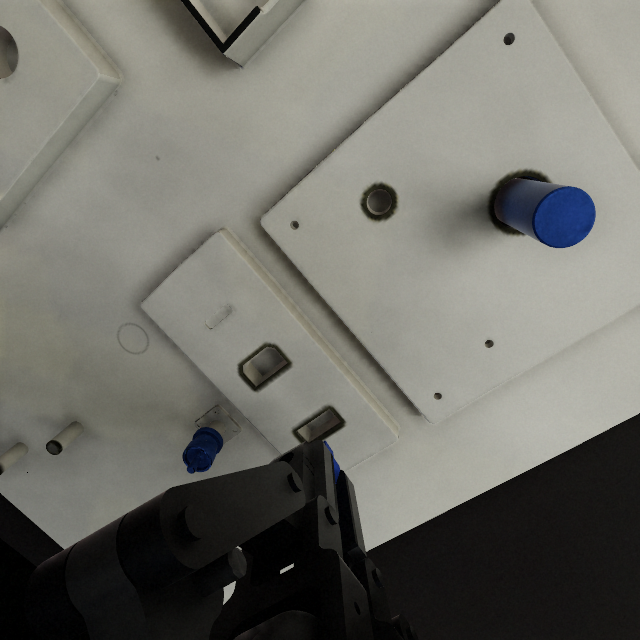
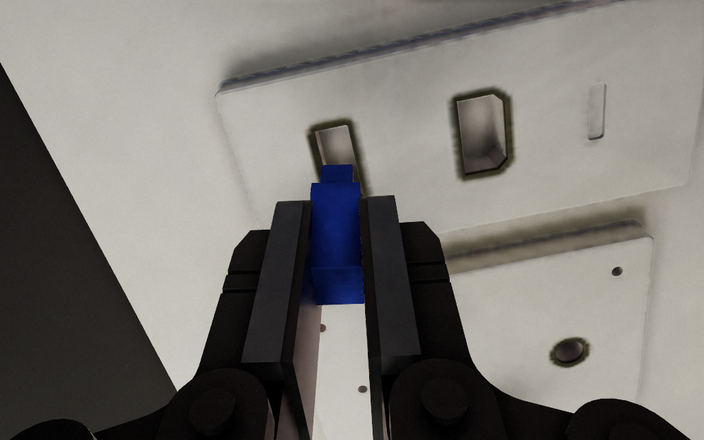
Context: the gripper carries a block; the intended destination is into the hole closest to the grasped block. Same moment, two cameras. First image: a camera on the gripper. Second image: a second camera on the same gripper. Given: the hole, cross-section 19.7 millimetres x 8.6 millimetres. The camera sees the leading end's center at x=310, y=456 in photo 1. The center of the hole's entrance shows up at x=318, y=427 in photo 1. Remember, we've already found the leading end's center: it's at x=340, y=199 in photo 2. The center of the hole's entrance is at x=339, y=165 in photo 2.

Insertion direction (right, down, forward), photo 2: [-0.04, -0.47, 0.88]
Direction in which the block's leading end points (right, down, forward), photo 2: [-0.01, -0.62, 0.79]
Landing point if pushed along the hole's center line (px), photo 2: x=339, y=165
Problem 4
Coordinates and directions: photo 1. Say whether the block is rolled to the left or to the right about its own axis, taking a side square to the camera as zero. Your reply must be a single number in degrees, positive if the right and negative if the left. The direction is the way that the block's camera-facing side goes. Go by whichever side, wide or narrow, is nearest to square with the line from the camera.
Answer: -32
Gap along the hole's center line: 20.4 mm
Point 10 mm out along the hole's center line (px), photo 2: x=340, y=180
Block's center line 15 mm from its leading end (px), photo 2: x=339, y=244
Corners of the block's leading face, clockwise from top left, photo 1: x=287, y=461, x=325, y=440, x=333, y=451, x=296, y=472
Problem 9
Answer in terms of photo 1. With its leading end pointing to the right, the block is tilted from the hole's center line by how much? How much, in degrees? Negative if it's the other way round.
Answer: -9
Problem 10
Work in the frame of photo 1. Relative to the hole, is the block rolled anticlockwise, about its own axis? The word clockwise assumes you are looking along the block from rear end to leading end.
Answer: No
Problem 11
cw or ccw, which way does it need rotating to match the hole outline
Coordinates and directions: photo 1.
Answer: ccw
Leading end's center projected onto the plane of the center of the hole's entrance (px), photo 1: x=318, y=427
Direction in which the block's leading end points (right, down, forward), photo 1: [-0.03, -0.29, 0.96]
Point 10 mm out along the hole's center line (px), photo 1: x=314, y=440
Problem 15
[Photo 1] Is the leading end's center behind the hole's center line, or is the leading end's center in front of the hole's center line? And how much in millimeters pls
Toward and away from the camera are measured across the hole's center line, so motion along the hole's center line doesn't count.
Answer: Behind, 0.2 mm
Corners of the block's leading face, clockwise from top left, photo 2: x=321, y=165, x=352, y=163, x=357, y=229, x=329, y=231
